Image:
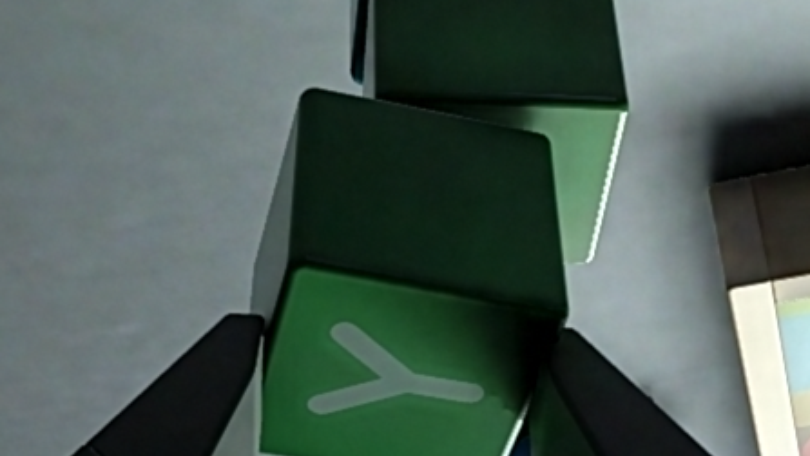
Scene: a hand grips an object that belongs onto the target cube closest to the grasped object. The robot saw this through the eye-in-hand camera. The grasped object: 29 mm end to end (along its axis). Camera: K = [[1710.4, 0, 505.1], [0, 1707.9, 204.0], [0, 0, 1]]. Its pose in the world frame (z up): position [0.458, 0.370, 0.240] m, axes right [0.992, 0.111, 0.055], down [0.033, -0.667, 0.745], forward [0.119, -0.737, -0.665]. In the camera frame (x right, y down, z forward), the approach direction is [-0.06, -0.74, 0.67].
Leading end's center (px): (399, 202)
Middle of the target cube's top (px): (491, 186)
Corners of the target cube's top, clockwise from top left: (374, 93), (634, 104), (595, 269), (361, 262)
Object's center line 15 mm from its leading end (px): (399, 290)
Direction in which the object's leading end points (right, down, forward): [-0.05, -0.65, 0.76]
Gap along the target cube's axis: 3 mm
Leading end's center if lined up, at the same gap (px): (492, 202)
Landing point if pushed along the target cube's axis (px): (398, 186)
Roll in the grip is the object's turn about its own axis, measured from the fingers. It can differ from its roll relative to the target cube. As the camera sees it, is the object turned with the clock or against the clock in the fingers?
with
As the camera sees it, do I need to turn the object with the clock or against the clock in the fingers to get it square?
against
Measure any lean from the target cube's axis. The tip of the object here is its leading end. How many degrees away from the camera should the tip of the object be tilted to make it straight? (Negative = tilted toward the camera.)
-8°
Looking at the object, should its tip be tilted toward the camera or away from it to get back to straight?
toward
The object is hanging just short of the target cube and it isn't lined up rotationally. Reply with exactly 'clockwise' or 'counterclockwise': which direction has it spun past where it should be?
clockwise
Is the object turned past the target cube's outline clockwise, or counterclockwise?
clockwise
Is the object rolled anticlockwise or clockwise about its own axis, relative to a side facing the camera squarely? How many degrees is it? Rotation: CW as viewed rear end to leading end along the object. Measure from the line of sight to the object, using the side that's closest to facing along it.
14° clockwise
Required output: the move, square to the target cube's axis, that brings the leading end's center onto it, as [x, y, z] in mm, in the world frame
[11.0, 0.5, 0.0]
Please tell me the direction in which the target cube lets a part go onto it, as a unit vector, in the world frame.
[0.00, 0.00, -1.00]
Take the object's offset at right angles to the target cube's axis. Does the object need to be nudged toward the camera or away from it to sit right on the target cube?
Away from it
